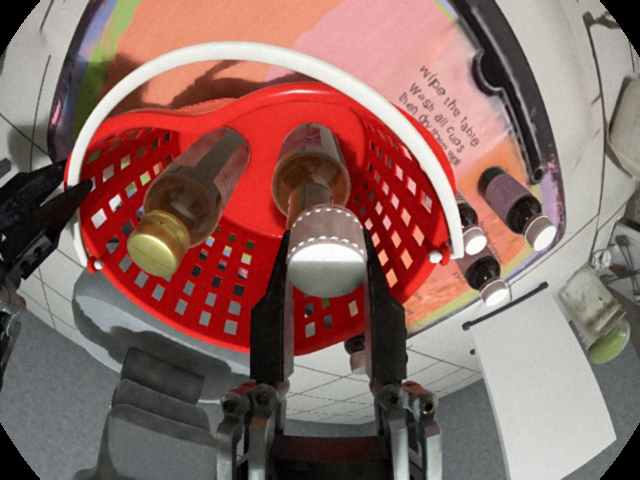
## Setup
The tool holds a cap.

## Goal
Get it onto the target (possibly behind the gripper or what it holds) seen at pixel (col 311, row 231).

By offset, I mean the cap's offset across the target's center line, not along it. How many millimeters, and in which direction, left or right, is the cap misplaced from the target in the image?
7.4 mm, right
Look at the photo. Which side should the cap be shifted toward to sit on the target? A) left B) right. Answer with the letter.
A
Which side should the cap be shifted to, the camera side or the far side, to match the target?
The far side, 3.3 mm.
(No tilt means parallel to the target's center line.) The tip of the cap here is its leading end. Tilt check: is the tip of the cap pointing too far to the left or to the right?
right
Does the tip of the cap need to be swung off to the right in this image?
No.
